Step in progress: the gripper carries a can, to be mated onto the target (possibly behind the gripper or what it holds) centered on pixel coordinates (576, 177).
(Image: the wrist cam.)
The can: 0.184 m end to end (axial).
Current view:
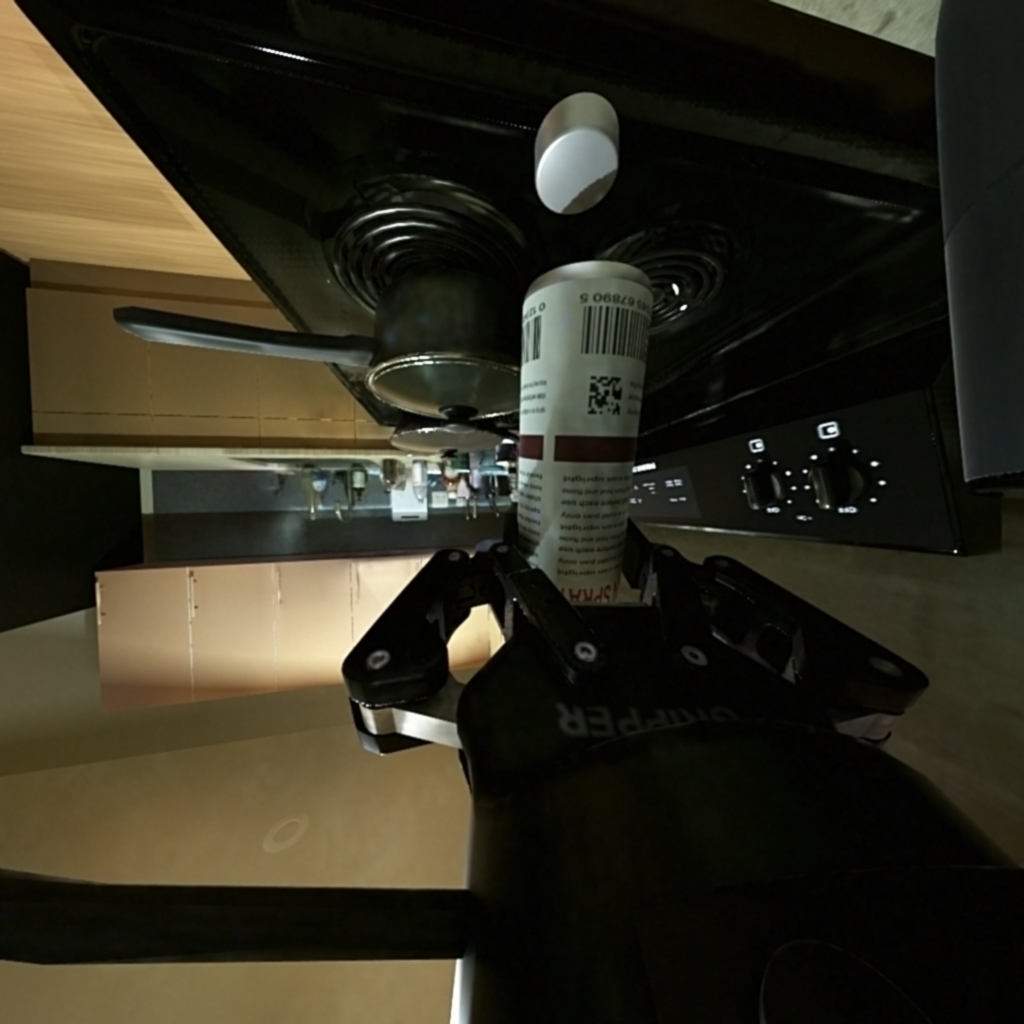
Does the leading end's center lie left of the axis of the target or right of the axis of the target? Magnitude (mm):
right, 2.8 mm

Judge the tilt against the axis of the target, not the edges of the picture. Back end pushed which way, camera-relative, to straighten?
Toward the camera.

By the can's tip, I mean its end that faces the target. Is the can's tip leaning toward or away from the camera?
It's leaning toward the camera.

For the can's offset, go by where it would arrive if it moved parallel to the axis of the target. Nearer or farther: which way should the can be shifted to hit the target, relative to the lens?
Nearer

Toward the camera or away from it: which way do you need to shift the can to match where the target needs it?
Toward

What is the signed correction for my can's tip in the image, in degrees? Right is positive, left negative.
-6°

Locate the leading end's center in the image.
(586, 292)

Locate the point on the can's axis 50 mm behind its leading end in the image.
(577, 416)

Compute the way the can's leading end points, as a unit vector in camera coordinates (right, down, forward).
[0.02, -0.97, -0.24]

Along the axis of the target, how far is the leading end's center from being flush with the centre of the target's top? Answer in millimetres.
15.6 mm

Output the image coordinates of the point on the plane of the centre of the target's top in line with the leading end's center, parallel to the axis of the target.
(585, 254)
